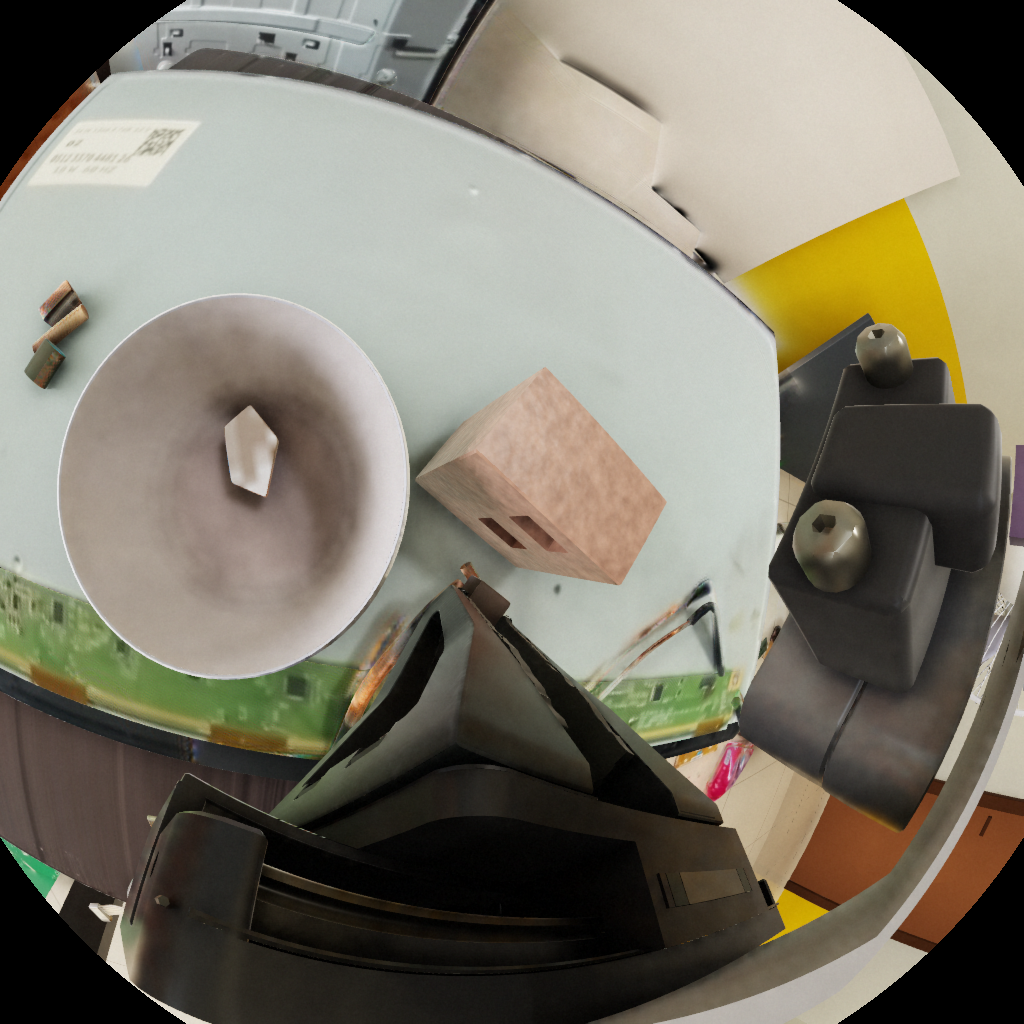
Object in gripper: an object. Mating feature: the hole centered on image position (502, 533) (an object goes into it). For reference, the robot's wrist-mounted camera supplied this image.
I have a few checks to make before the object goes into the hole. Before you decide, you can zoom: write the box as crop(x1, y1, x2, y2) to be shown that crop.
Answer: crop(430, 470, 620, 660)
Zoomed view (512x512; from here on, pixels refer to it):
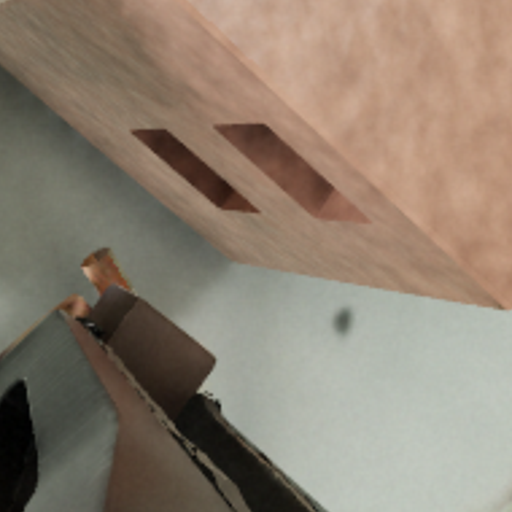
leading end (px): (165, 319)
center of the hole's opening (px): (194, 171)
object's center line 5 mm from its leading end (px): (138, 356)
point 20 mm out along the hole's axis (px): (91, 312)
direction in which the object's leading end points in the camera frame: [0.59, -0.77, 0.23]
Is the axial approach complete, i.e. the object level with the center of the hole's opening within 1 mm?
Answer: no
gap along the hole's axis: 16.3 mm
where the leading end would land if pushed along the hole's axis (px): (250, 199)
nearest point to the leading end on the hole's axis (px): (111, 286)
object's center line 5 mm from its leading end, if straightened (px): (139, 357)
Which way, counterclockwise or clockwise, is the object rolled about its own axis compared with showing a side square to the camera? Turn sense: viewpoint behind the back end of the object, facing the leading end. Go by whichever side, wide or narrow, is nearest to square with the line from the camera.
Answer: clockwise
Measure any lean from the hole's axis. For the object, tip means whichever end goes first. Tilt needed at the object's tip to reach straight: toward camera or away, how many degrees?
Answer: Away, 4°
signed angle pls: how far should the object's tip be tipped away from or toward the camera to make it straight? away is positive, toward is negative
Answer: +4°
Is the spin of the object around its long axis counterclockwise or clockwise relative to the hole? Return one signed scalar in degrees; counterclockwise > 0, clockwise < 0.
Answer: -3
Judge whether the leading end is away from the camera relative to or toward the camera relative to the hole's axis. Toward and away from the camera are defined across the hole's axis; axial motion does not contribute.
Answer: toward
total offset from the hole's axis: 8.1 mm
